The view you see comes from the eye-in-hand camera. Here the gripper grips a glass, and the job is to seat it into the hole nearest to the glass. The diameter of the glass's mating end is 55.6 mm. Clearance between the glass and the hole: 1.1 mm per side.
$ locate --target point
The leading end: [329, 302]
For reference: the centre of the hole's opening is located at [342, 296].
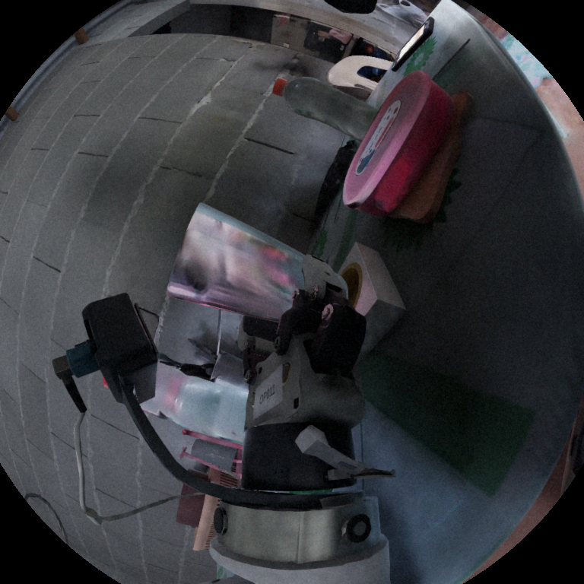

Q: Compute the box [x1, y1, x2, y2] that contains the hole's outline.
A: [328, 267, 358, 326]
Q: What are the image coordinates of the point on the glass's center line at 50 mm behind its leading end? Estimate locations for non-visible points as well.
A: [282, 285]
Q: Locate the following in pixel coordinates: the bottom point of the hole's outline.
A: [332, 325]
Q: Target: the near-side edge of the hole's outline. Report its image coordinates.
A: [355, 300]
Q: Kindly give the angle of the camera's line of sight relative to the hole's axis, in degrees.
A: 68.0°
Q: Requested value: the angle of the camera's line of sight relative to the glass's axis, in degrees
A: 53.4°
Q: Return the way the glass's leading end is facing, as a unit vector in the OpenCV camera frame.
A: [0.84, 0.30, 0.46]
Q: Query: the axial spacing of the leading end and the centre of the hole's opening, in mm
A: 12.2 mm
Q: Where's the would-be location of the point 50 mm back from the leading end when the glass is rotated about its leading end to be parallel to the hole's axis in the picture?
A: [277, 284]
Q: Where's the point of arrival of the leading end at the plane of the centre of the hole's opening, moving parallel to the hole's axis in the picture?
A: [340, 306]
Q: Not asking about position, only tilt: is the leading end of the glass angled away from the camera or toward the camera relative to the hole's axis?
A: Away
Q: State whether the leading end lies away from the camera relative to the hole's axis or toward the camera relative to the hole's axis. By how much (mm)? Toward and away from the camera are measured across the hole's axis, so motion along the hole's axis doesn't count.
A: Can't tell exactly from this view: probably between 6.0 mm toward and 5.0 mm away. A closer look or another angle would help.
